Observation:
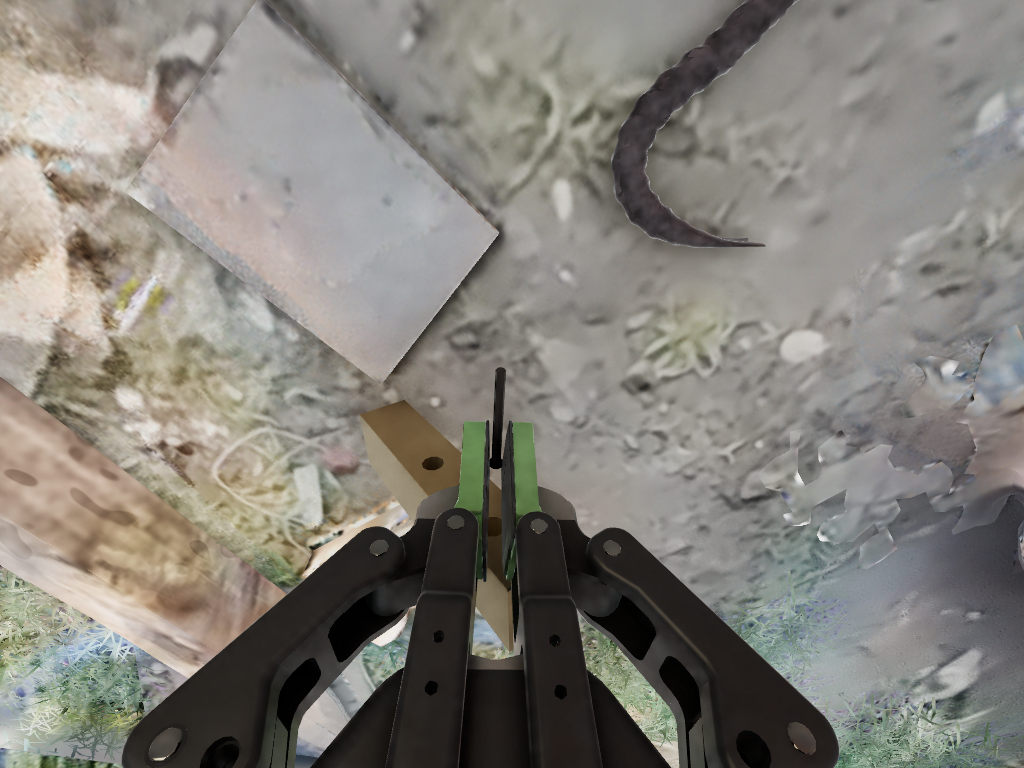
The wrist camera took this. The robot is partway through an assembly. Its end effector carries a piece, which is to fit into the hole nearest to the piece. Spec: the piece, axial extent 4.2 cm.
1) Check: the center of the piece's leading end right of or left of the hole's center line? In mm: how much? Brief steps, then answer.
Leading end at (495, 464), hole at (492, 526)
Gap along the axis ≈ 31.0 mm
Pushed straight in, it lands at (498, 526)
Its miss has a component of 5.9 px right
Scale that way ≈ 2.5 px/mm
Offset = 5.9 / 2.5 = 2.4 mm
So: 2.4 mm right

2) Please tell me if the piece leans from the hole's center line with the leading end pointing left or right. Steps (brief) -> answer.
Leading end at (495, 464)
30 mm back along its center line: (499, 399)
If it were straight, that would be at (492, 392)
The difference has a component of 5.8 px right
At about 3.02 px/mm, that's 5.8 / 3.02 = 1.9 mm
Its back end leans asin(1.9 / 30) = 4° that way, so its leading end points left
So: left

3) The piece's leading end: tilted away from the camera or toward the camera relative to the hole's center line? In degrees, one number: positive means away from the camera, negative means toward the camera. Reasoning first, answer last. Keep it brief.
Leading end at (495, 464)
30 mm back along its center line: (499, 399)
If it were straight, that would be at (492, 392)
The difference has a component of 6.3 px toward the camera
At about 1.48 px/mm, that's 6.3 / 1.48 = 4.3 mm
Its back end leans asin(4.3 / 30) = 8° that way, so its leading end points away from the camera
So: 8
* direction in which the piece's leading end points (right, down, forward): [-0.06, 0.81, 0.58]
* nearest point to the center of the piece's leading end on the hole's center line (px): (489, 464)
